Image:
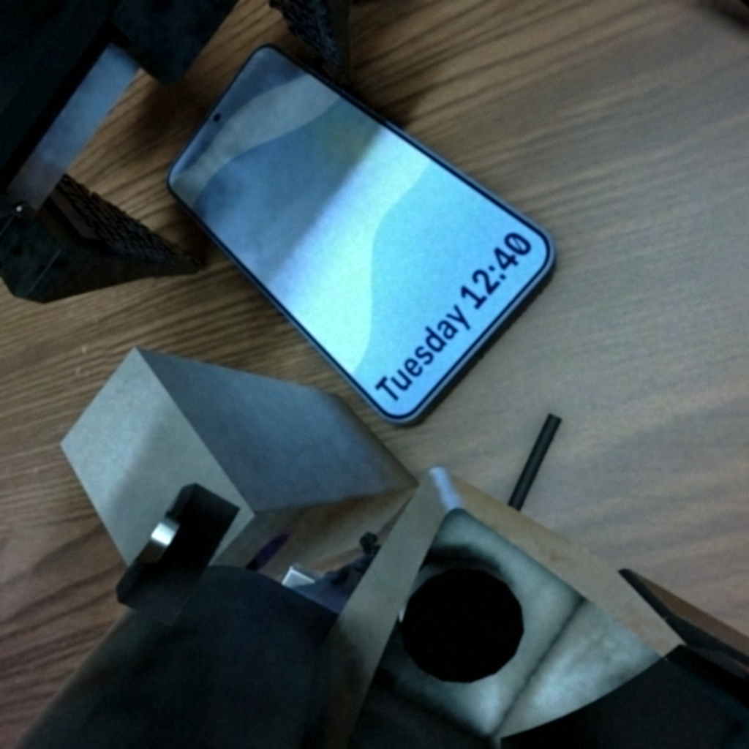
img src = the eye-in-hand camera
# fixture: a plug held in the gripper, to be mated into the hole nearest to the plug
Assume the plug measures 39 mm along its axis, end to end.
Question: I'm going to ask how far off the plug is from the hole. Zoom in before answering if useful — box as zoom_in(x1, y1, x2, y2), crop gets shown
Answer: zoom_in(220, 500, 330, 610)
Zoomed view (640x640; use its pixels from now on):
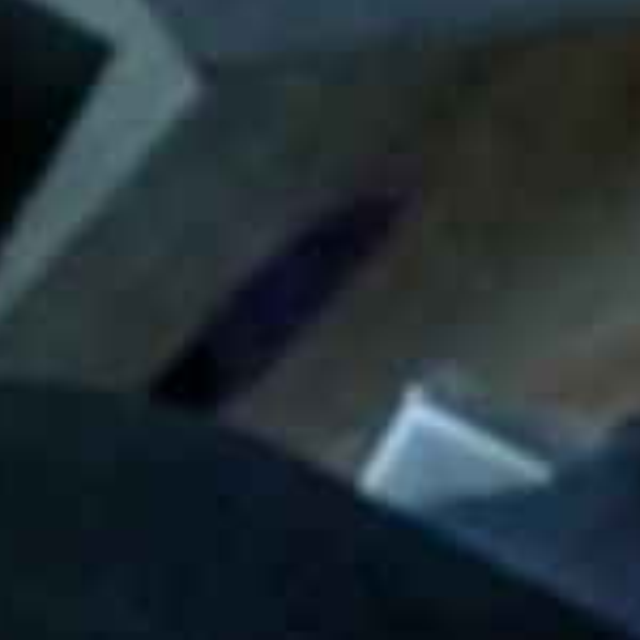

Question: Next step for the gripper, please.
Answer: Swing the plug's rear end 26.2 deg to the left and 22.7 deg toward the viewer, pivoting on its leading end. Then push it straight in.
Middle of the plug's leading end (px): (366, 457)
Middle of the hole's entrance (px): (259, 323)
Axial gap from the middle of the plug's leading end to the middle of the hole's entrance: 6.0 mm
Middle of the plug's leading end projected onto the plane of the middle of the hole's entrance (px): (269, 319)
